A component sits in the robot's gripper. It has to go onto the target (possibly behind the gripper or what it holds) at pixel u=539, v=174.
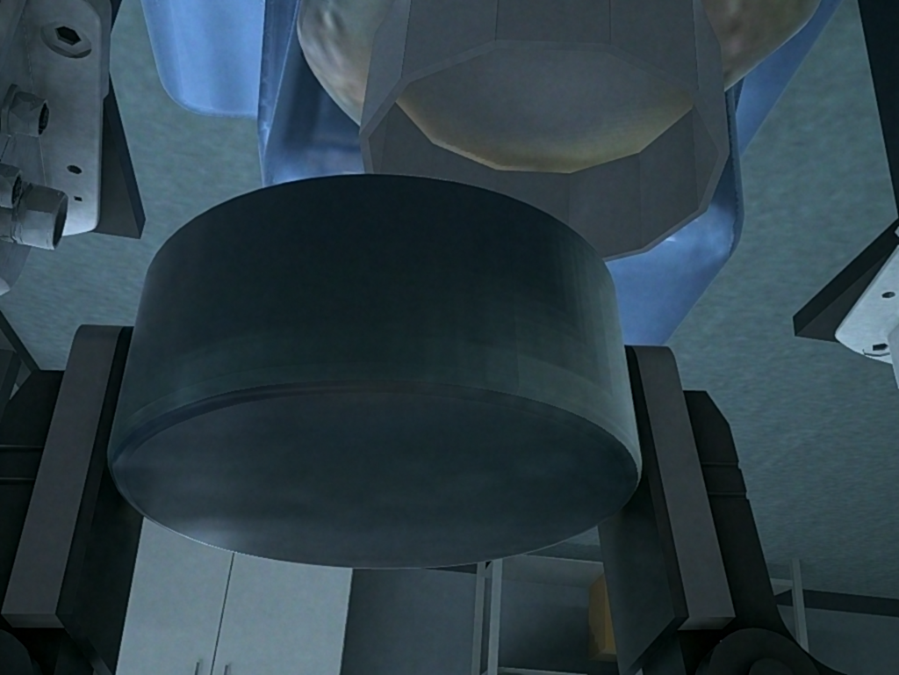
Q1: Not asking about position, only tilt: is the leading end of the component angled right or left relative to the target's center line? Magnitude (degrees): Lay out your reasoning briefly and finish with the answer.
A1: Leading end at [384, 323]
20 mm back along its center line: [381, 466]
If it were straight, that would be at [367, 468]
The difference has a component of 15.1 px right
At about 8.24 px/mm, that's 15.1 / 8.24 = 1.8 mm
Its tail end leans asin(1.8 / 20) = 5° that way, so its leading end points left
So: left, 5 deg

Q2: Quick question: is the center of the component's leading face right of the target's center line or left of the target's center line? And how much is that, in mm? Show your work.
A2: Leading end at [384, 323], target at [539, 174]
Gap along the axis ≈ 29.9 mm
Pushed straight on, it lands at [406, 145]
Its miss has a component of 134.9 px left
Scale that way ≈ 6.69 px/mm
Offset = 134.9 / 6.69 = 20.2 mm
So: left, 20.2 mm

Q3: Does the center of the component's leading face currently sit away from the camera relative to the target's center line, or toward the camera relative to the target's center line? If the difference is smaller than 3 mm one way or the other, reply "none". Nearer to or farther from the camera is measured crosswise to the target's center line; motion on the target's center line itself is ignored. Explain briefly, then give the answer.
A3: Leading end at [384, 323], target at [539, 174]
Gap along the axis ≈ 29.9 mm
Pushed straight on, it lands at [406, 145]
Its miss has a component of 19.4 px toward the camera
Scale that way ≈ 4.26 px/mm
Offset = 19.4 / 4.26 = 4.6 mm
So: toward

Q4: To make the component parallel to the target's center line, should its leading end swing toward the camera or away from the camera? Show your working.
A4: If it were straight, the component would be seen about 62° from end-on
It's seen about 59° from end-on
Its tail end leans 62 - 59 = 3° toward the camera, so its leading end points away from the camera
So: toward
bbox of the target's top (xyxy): [360, 38, 725, 270]
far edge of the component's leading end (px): [391, 421]
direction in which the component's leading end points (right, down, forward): [-0.02, -0.87, 0.50]
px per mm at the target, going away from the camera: 4.2
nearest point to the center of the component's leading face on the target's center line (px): [533, 351]
